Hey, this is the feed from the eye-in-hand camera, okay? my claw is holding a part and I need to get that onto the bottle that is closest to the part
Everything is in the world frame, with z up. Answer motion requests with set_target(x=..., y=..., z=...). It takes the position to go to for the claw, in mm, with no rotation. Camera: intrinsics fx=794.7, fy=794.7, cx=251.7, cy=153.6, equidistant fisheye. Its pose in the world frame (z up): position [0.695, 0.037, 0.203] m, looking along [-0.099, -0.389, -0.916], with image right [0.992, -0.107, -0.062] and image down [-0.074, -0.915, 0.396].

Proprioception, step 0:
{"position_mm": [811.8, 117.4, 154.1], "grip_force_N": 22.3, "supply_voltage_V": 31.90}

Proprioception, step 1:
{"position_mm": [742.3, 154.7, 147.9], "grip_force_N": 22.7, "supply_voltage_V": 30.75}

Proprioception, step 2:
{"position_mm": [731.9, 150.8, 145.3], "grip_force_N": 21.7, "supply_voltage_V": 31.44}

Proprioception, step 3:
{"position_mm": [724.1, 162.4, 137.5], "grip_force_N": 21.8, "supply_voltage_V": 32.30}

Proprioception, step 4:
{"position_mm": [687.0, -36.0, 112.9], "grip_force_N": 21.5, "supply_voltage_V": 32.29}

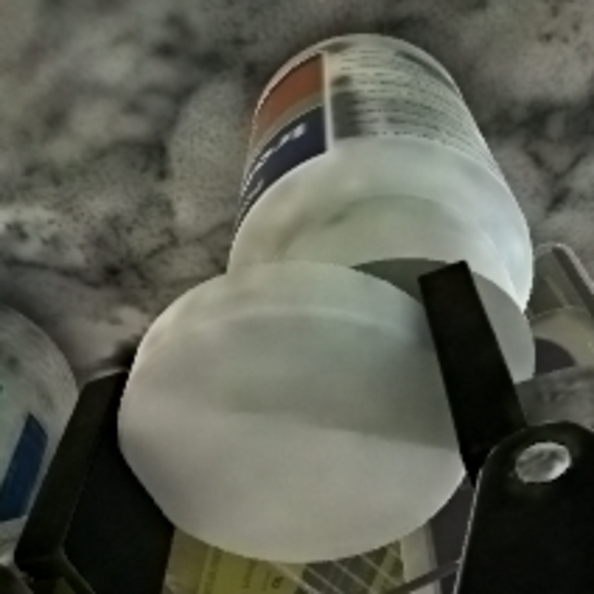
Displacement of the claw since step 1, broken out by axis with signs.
[-55.3, -190.7, -35.0]
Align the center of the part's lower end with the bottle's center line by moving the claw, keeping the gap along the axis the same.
set_target(x=701.2, y=-35.6, z=112.9)
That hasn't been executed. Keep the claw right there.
set_target(x=687.0, y=-36.0, z=112.9)
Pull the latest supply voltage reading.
32.29 V
